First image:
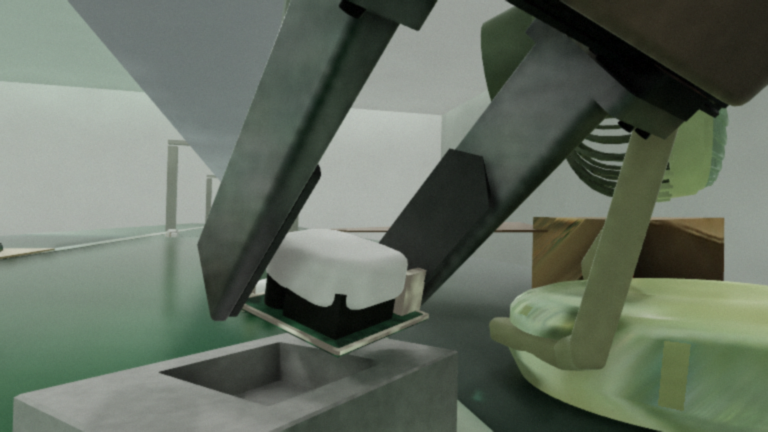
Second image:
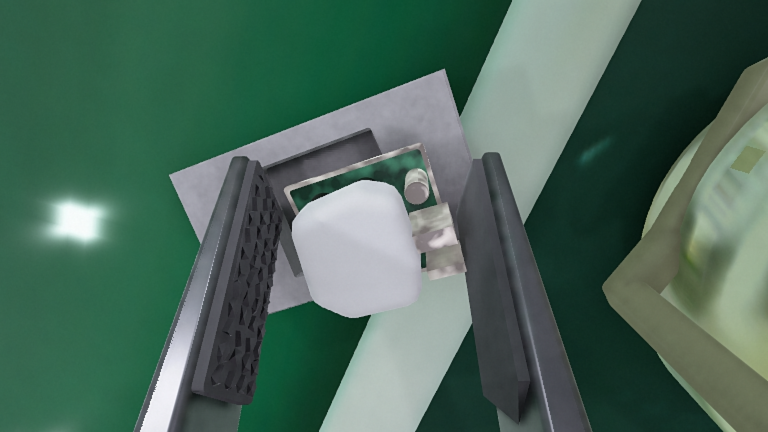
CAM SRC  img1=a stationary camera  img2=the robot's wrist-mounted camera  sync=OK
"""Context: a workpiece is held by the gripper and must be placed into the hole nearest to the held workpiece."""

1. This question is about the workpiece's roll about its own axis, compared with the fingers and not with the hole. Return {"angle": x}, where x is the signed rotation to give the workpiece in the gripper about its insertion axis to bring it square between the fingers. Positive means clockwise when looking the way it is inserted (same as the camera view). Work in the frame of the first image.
{"angle": 19}

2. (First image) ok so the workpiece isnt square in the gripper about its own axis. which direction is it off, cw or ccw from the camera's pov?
ccw

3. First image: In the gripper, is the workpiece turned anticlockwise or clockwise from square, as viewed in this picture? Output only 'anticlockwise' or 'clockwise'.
anticlockwise

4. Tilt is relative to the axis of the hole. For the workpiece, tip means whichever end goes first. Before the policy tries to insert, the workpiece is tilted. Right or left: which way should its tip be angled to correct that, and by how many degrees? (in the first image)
Right, 6 degrees

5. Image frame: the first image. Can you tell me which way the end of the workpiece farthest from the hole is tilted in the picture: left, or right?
Right

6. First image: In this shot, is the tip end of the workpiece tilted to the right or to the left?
It's tilted to the left.

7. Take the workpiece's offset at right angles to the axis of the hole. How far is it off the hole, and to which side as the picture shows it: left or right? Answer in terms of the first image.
15.3 mm to the right

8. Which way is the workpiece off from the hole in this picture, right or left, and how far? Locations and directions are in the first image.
Right, 15.3 mm

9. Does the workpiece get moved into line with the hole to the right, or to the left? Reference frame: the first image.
left

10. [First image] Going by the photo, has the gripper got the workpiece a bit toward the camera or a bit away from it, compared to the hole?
A bit away from the camera, 5.3 mm.

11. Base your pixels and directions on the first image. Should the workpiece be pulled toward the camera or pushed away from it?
pulled

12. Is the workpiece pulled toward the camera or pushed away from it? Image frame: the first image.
pushed

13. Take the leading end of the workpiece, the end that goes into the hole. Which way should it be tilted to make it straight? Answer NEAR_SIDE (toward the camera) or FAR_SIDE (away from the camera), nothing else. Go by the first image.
NEAR_SIDE

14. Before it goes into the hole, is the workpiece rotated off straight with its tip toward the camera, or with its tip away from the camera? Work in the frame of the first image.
It's rotated with its tip away from the camera.
